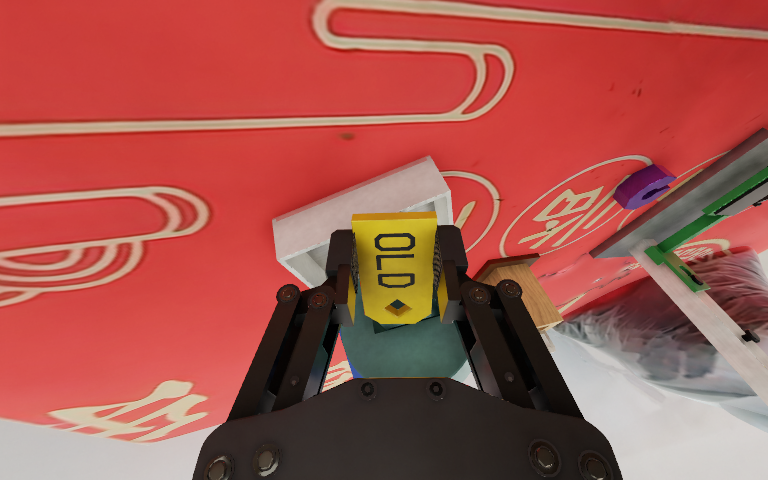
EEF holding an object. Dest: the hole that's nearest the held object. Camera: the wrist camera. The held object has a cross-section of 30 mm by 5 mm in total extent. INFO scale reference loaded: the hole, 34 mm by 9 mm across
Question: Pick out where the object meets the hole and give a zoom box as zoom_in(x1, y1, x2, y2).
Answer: zoom_in(260, 220, 460, 420)
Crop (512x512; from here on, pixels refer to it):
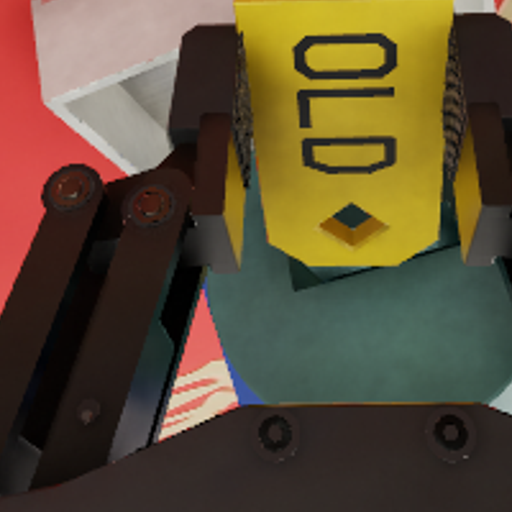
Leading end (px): (353, 255)
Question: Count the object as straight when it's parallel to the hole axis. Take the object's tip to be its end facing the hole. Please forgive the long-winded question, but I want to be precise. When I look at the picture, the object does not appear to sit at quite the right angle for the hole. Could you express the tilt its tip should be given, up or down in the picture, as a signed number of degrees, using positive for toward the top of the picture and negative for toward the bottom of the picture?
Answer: +21°
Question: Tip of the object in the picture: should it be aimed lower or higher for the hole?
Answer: higher
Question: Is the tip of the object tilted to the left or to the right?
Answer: The tip is tilted to the left.
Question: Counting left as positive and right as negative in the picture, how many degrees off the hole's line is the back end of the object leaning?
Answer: -11°
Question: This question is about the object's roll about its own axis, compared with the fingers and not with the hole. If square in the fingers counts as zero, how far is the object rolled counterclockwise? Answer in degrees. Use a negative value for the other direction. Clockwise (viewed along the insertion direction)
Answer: -1
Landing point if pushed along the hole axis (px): (363, 267)
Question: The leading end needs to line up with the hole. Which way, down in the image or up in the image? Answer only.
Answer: Up
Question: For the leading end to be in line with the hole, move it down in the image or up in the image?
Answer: Up
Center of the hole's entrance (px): (371, 246)
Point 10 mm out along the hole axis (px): (360, 231)
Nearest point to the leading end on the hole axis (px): (362, 233)
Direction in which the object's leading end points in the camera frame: [0.05, 0.78, 0.62]
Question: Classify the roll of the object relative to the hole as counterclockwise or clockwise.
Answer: Clockwise
